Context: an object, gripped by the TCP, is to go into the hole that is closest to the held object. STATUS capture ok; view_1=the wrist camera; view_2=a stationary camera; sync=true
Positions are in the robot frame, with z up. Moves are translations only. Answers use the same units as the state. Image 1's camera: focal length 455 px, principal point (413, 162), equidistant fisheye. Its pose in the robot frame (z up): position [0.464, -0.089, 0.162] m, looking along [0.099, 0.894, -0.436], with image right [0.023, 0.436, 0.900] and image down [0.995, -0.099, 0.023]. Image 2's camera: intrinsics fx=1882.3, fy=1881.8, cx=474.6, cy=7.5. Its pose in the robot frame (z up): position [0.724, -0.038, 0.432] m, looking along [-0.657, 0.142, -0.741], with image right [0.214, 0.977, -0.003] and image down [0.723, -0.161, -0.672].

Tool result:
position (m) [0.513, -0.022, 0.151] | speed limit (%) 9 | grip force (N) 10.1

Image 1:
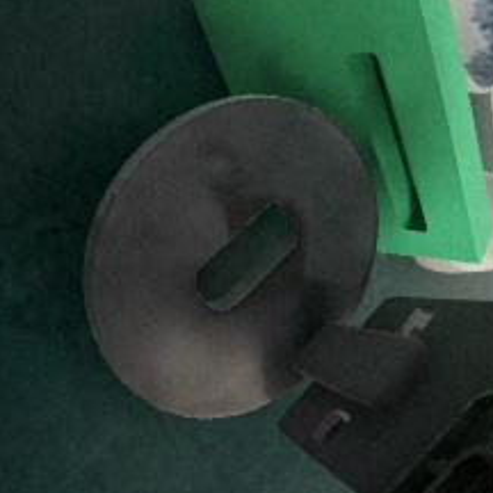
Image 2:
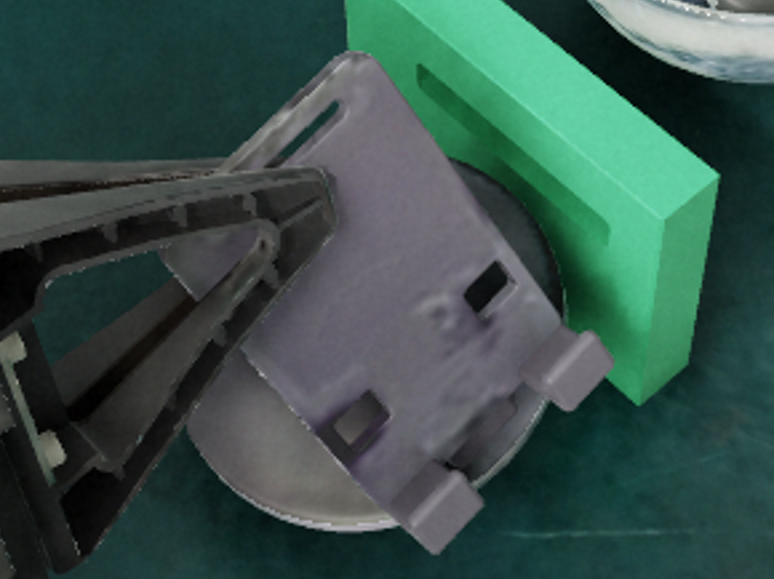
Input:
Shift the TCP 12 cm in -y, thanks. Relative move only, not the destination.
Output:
[0.000, -0.120, 0.000]
